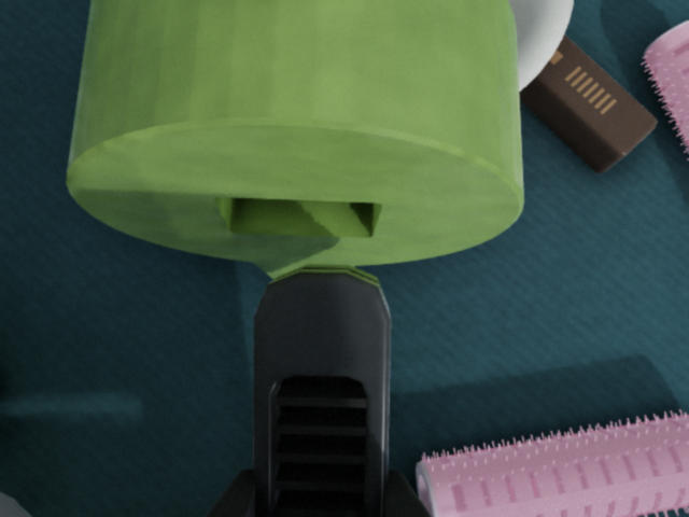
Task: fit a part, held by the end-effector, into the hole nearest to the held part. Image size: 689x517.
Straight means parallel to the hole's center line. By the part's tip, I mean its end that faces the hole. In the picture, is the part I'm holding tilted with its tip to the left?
Yes

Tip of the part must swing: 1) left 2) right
2

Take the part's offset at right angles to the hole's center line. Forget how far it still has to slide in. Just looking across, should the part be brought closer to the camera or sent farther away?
farther away

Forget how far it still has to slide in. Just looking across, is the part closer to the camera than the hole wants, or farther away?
closer

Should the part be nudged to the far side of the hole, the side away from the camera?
Yes

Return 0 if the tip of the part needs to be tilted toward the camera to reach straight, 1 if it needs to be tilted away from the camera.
1

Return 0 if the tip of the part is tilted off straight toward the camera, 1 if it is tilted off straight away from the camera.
0

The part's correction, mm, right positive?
-4.5 mm

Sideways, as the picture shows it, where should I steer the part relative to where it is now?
Further left
